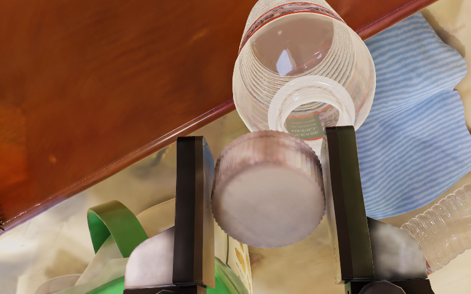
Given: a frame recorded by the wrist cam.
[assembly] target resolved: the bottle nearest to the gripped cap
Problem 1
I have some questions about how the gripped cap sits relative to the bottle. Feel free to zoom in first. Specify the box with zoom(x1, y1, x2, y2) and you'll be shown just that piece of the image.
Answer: zoom(181, 0, 471, 290)
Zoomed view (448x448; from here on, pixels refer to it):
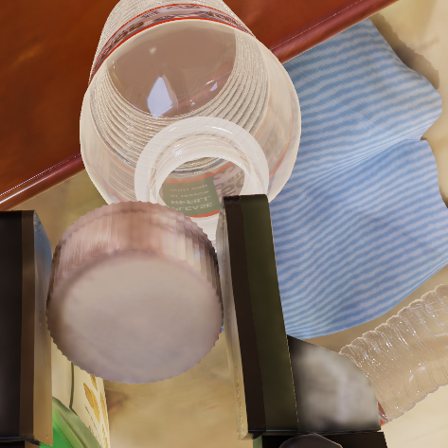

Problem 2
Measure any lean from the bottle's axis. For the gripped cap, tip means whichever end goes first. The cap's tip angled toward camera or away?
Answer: toward

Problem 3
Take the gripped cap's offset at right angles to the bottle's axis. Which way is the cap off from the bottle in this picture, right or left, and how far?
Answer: Left, 16.1 mm

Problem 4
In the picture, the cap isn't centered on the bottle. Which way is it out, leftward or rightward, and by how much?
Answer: Leftward, 16.1 mm

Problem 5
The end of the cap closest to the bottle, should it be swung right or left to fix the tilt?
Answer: It should be swung left.

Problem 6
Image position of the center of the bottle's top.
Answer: (206, 203)

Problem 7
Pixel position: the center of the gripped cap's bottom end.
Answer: (134, 270)

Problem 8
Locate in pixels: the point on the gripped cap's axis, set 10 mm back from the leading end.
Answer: (134, 304)

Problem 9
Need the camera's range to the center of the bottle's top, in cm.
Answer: 15.8 cm

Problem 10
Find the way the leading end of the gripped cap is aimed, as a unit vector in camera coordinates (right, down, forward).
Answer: [0.06, -0.53, 0.85]

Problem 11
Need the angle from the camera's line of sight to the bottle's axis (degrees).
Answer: 23

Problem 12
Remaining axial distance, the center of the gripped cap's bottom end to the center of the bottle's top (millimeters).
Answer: 31.1 mm

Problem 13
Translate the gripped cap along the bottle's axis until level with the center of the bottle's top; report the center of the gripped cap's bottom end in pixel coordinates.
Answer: (133, 207)

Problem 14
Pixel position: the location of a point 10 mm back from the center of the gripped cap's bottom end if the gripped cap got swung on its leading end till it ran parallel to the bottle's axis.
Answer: (134, 297)

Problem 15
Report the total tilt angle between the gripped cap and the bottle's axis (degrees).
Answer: 8
